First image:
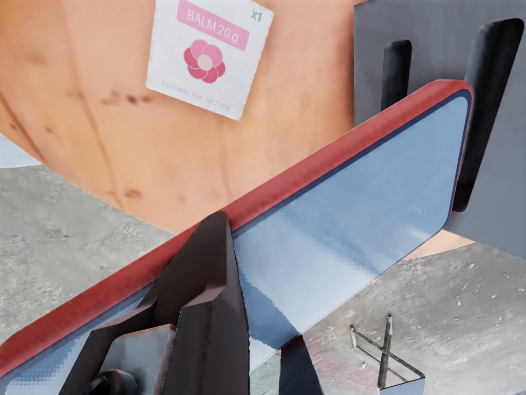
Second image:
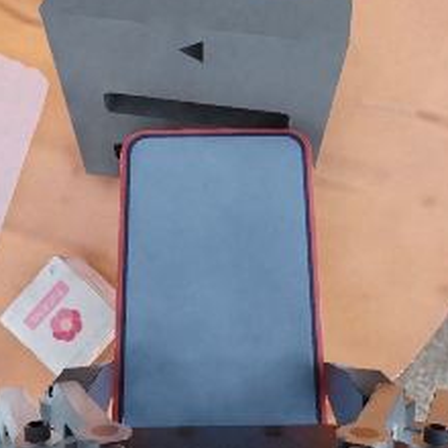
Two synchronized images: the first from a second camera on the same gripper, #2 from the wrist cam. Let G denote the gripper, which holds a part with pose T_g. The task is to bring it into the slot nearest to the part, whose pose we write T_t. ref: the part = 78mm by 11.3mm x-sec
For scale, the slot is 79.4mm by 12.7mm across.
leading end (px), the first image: x=449, y=161
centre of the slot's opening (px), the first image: x=469, y=135
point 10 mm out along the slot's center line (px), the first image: x=458, y=144
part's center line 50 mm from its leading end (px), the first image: x=361, y=221
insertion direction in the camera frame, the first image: [0.80, -0.46, 0.39]
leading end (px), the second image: x=215, y=133
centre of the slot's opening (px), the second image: x=195, y=113
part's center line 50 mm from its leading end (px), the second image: x=216, y=247
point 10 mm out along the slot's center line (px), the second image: x=191, y=131
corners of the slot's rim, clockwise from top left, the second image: x=102, y=91, x=292, y=114, x=288, y=134, x=106, y=111
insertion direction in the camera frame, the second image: [0.18, -0.88, 0.44]
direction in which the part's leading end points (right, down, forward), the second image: [0.00, -0.96, 0.27]
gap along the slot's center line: 7.5 mm
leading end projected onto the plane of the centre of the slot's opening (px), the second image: x=218, y=119
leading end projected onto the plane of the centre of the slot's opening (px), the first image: x=457, y=155
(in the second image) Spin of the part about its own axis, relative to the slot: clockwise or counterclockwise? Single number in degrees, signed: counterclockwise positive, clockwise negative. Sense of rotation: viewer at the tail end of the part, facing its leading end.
-1
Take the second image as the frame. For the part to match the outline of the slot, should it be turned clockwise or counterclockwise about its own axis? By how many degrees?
counterclockwise, 1°
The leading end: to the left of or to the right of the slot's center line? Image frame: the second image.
right
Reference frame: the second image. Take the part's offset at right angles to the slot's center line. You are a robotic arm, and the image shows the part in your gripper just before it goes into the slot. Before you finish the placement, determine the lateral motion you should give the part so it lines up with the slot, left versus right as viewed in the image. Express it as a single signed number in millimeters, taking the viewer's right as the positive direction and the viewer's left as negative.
-9.8 mm
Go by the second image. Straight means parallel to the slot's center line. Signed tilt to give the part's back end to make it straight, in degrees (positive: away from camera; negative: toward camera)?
-10°
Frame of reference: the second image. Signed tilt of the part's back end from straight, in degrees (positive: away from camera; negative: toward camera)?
+10°
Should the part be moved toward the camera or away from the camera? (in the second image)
toward the camera
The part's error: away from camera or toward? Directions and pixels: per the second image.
Away from the camera.
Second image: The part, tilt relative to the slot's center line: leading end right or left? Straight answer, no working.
left
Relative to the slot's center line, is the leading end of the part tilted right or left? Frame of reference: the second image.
left
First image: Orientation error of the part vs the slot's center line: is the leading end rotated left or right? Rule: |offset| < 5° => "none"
right
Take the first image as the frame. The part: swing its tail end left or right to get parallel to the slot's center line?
right
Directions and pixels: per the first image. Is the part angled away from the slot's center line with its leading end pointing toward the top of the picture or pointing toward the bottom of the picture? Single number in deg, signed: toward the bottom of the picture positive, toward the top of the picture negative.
-13
